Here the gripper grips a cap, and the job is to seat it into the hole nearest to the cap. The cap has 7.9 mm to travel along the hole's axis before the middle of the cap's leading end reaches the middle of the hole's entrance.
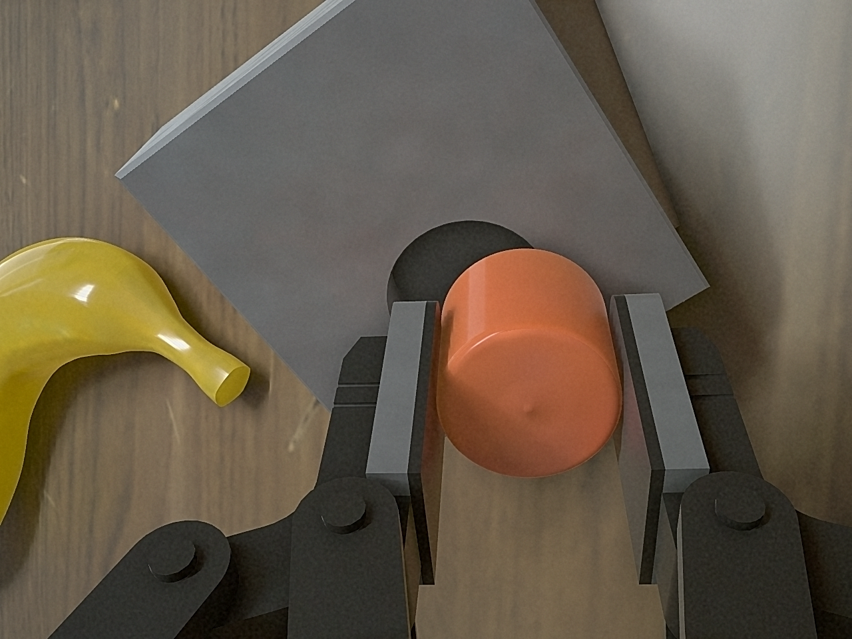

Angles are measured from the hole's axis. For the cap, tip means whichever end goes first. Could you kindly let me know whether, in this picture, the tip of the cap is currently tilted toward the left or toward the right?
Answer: The tip is tilted toward the right.
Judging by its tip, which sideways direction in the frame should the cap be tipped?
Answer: Left
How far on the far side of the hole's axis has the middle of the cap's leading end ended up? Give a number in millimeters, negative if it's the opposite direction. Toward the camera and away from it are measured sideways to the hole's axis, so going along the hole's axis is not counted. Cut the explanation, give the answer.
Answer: 2.2
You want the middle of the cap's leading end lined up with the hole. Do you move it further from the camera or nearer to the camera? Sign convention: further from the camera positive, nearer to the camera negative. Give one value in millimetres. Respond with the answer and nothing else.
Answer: -2.2
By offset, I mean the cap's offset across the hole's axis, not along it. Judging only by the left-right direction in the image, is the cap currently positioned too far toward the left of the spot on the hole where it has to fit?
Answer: No
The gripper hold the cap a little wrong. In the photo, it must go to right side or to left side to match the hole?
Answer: Left side
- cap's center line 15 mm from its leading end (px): (526, 371)
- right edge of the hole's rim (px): (550, 286)
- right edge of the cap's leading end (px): (606, 314)
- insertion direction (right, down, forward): [0.01, -0.47, 0.88]
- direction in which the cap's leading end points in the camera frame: [0.07, -0.48, 0.88]
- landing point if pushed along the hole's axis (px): (519, 301)
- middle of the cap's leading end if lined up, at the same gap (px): (470, 318)
